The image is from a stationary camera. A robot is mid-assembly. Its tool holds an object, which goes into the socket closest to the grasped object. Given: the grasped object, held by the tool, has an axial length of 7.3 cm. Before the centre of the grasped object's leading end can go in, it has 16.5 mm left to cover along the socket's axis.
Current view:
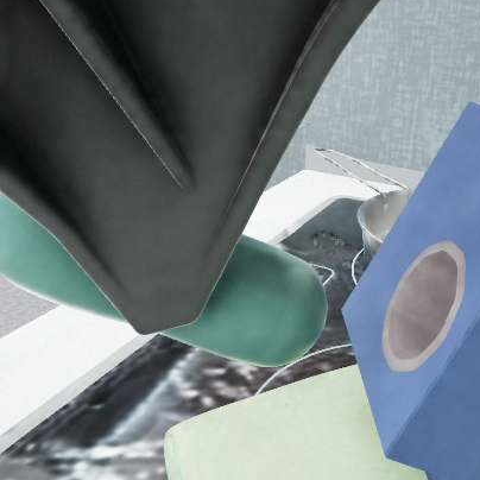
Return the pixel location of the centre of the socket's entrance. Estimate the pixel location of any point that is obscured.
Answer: (420, 303)
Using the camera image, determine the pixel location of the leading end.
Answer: (321, 326)
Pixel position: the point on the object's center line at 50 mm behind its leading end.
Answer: (105, 246)
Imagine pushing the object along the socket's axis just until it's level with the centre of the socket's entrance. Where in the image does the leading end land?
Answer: (379, 351)
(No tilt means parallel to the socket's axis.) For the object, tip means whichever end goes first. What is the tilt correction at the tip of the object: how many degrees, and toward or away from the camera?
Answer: 2.0° away from the camera
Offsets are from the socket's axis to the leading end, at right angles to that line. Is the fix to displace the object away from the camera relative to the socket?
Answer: No
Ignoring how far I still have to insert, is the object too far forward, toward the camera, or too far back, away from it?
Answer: It's too far back.
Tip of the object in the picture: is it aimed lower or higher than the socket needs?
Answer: higher
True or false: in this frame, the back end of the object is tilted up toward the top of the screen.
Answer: False
